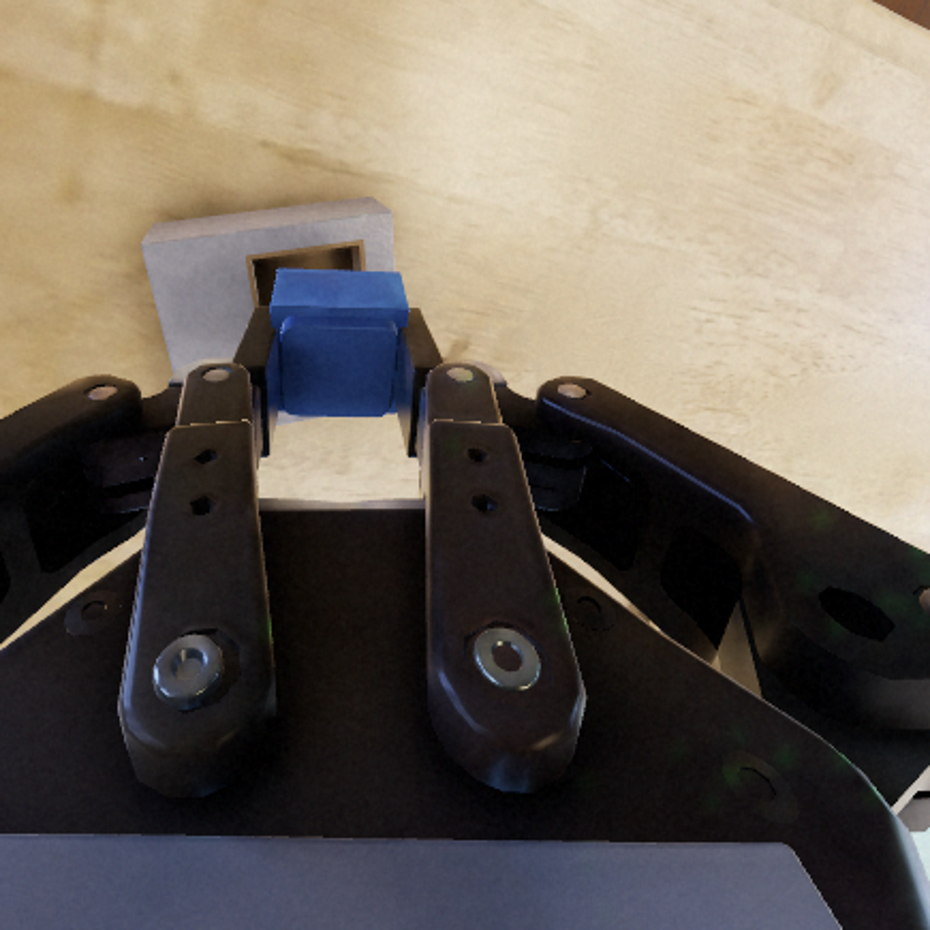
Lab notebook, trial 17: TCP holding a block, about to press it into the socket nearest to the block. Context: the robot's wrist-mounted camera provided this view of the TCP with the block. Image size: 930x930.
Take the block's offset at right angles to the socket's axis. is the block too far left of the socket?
no
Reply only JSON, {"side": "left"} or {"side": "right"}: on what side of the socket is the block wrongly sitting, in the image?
{"side": "right"}
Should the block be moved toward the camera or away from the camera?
away from the camera
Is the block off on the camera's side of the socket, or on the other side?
the camera's side
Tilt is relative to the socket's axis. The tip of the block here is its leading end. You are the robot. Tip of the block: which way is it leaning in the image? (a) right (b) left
a
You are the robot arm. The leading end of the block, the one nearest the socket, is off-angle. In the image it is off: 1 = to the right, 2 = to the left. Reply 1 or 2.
1
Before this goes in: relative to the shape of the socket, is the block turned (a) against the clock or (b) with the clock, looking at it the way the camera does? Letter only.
b
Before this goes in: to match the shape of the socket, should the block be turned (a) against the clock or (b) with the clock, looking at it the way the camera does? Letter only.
a
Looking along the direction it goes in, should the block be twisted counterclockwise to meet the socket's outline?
Yes.
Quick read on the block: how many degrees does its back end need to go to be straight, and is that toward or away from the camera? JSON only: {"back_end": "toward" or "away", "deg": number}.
{"back_end": "toward", "deg": 5}
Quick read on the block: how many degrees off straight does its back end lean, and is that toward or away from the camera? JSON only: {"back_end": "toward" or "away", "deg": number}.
{"back_end": "away", "deg": 5}
